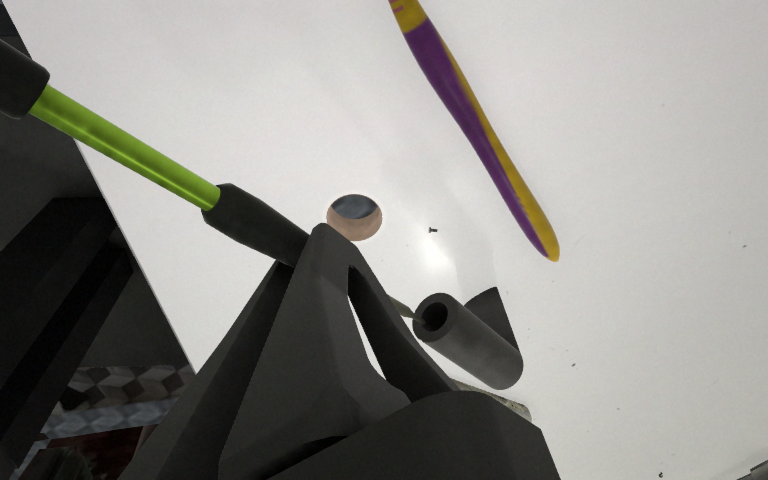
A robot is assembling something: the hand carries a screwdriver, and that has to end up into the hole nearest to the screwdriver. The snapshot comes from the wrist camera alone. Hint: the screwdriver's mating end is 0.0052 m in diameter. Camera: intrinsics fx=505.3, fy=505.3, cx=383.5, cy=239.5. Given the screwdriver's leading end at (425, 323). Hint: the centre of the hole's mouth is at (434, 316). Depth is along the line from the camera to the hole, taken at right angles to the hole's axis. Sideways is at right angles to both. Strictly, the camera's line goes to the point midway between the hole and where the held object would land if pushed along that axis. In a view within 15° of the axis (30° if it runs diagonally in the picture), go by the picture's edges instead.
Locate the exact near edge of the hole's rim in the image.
(444, 323)
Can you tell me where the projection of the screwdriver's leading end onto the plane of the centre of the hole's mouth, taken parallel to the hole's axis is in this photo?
(428, 325)
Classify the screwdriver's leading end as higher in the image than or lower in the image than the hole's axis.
lower
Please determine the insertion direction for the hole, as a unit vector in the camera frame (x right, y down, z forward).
[0.61, 0.50, 0.62]
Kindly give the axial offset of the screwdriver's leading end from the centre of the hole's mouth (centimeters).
0.18 cm
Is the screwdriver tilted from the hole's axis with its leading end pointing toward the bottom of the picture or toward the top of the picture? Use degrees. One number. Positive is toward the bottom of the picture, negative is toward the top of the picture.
-3
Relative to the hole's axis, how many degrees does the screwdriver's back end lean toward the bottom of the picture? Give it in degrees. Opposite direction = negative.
+3
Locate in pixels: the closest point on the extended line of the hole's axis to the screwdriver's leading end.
(431, 314)
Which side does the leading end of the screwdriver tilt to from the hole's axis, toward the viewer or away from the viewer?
away
